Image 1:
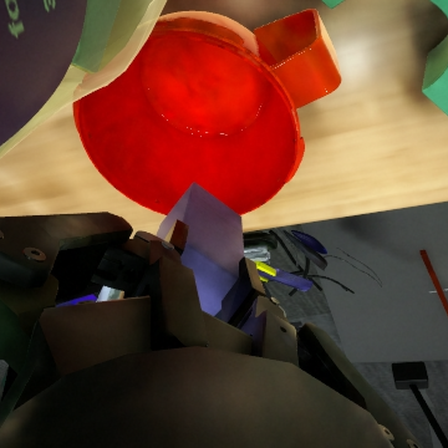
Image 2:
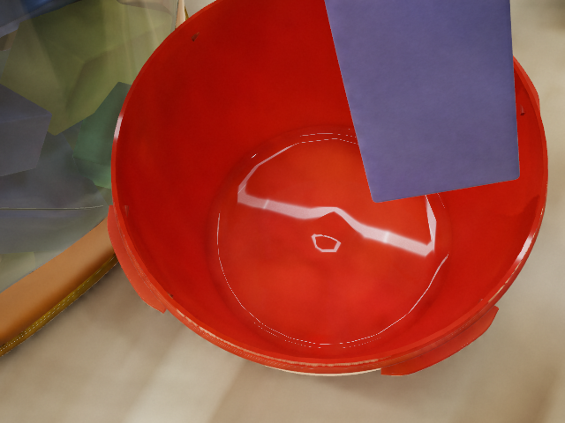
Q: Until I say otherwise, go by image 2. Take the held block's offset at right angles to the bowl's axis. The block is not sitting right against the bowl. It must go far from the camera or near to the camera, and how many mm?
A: Far from the camera, by 12.0 mm.
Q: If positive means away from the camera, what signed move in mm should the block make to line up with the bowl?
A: +12.0 mm
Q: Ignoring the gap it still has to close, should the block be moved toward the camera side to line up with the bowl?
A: No
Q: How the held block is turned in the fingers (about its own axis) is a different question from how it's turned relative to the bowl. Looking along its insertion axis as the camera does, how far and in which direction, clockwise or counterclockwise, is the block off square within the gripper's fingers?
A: It's 7° clockwise off square in the fingers.
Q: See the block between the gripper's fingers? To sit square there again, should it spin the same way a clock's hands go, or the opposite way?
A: It should spin the opposite way to a clock's hands, by 7°.
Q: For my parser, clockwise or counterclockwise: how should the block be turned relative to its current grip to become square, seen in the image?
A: counterclockwise
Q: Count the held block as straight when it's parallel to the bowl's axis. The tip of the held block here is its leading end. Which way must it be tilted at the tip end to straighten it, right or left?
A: left
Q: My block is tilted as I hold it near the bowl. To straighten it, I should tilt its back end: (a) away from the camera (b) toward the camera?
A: b
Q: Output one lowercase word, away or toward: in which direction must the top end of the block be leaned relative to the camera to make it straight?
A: toward
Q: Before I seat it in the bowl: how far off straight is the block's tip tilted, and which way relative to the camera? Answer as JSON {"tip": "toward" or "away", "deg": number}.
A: {"tip": "toward", "deg": 20}
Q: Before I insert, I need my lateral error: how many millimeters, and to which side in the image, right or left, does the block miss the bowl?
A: 31.6 mm, right
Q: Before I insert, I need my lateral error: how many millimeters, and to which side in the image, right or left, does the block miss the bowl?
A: 31.6 mm, right
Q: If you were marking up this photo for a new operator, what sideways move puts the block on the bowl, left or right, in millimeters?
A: Left, 31.6 mm
